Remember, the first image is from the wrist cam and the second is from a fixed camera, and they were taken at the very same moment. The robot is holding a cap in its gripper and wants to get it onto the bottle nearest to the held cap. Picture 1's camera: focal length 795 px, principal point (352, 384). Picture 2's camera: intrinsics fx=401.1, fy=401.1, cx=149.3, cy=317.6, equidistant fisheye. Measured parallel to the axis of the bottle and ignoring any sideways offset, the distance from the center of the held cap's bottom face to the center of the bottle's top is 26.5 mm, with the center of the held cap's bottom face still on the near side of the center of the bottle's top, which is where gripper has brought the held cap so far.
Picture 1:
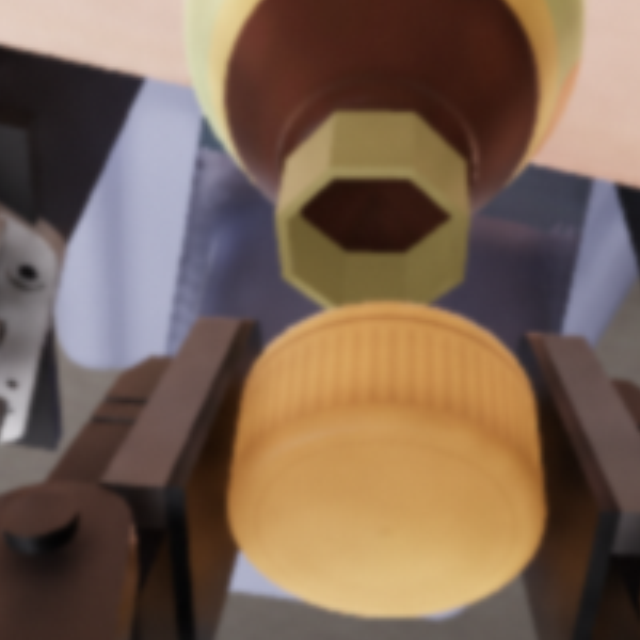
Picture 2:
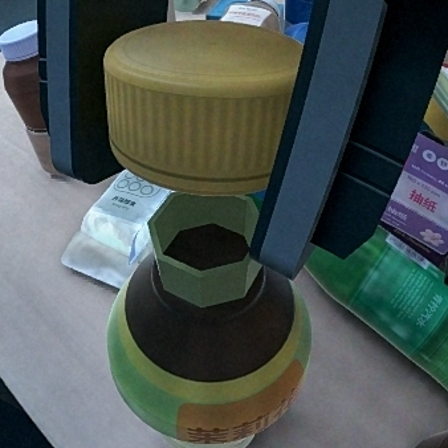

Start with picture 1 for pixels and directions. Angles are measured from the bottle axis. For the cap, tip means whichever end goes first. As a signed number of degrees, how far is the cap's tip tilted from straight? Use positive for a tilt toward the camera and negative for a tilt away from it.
-8°

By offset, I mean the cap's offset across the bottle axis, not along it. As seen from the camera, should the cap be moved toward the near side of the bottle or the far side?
near
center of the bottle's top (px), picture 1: (371, 249)
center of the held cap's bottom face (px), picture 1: (387, 415)
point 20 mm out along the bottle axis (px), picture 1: (365, 360)
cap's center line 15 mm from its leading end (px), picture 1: (383, 522)
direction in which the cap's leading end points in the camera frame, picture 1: [0.05, -0.65, 0.76]
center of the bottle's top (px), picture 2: (206, 225)
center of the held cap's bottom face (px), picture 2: (209, 138)
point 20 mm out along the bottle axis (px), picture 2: (202, 156)
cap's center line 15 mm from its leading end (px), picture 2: (211, 52)
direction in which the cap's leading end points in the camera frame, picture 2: [0.07, 0.54, 0.84]
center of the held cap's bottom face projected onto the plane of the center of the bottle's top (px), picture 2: (213, 236)
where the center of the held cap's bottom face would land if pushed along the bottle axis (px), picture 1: (392, 261)

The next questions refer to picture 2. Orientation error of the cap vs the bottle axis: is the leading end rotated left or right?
left
